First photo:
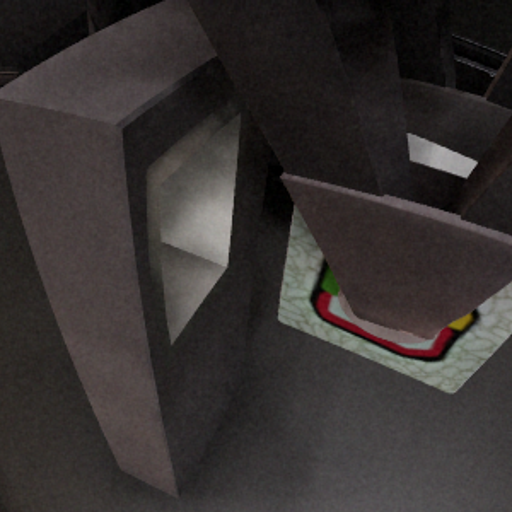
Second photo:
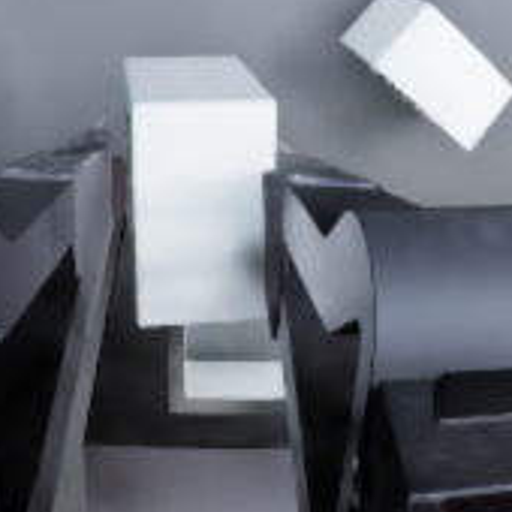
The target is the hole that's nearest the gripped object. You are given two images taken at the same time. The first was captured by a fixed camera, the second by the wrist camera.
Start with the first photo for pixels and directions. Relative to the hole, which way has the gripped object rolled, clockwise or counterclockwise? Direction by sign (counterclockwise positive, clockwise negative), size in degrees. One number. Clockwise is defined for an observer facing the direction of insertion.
6.7
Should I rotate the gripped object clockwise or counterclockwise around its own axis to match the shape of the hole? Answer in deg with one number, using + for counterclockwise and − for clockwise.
-6.7
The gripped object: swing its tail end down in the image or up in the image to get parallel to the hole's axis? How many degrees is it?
Down, 1.0°
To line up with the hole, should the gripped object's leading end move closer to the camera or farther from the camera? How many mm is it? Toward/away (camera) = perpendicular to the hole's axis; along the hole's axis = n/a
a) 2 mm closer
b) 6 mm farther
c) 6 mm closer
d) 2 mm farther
c
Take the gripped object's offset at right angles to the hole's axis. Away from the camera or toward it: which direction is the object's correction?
Toward the camera.
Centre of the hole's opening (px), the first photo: (200, 235)
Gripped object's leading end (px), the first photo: (308, 221)
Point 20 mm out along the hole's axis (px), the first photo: (312, 280)
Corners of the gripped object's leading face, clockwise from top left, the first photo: (348, 109), (315, 244), (275, 320), (296, 185)
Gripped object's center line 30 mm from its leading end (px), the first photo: (472, 290)
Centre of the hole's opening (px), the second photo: (245, 342)
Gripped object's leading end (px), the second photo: (191, 277)
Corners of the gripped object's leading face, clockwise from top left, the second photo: (127, 239), (232, 234), (269, 322), (138, 330)
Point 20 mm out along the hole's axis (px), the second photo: (251, 246)
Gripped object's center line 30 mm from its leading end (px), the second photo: (191, 112)
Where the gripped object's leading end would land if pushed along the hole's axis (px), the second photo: (189, 347)
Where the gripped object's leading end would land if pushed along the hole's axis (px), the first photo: (231, 192)
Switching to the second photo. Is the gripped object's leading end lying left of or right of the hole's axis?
Left
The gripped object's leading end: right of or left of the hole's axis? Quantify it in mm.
Left, 10 mm
